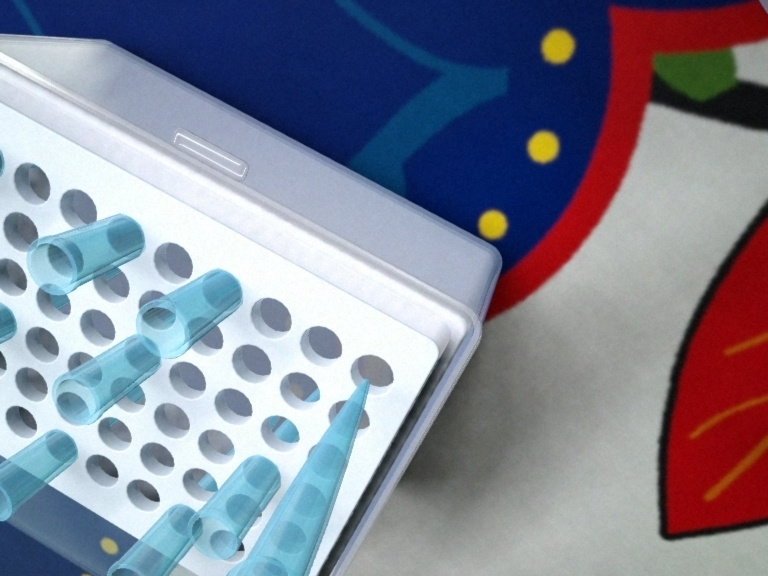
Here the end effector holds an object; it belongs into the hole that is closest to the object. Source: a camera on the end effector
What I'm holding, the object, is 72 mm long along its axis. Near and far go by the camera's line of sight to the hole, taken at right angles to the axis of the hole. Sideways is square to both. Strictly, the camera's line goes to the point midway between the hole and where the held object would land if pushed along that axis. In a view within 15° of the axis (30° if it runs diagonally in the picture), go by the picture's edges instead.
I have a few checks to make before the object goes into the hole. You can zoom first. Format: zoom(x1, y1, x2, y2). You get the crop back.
zoom(280, 340, 430, 490)
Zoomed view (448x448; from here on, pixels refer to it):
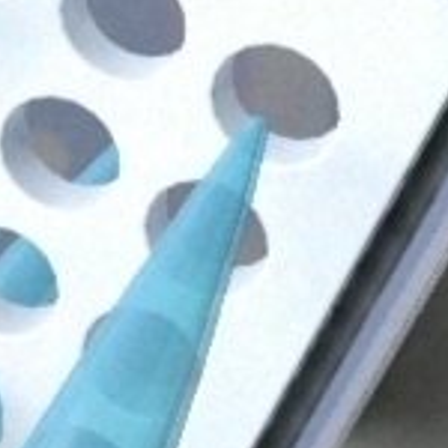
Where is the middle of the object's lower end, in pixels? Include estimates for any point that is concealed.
[257, 127]
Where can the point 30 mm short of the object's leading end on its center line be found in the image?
[123, 409]
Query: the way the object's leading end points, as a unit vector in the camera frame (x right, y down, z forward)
[0.18, -0.30, 0.94]
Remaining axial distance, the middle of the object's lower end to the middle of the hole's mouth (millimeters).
2.4 mm
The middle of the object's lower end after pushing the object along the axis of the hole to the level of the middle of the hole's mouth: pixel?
[269, 110]
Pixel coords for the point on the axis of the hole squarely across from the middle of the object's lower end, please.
[262, 125]
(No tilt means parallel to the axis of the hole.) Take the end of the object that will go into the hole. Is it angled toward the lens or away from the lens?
Away from the lens
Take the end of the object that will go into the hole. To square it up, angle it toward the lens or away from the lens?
Toward the lens
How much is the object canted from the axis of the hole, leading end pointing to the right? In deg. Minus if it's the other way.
-4
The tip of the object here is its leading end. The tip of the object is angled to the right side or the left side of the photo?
It is angled to the left side.
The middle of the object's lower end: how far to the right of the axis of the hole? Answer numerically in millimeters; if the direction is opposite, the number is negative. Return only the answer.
-0.2
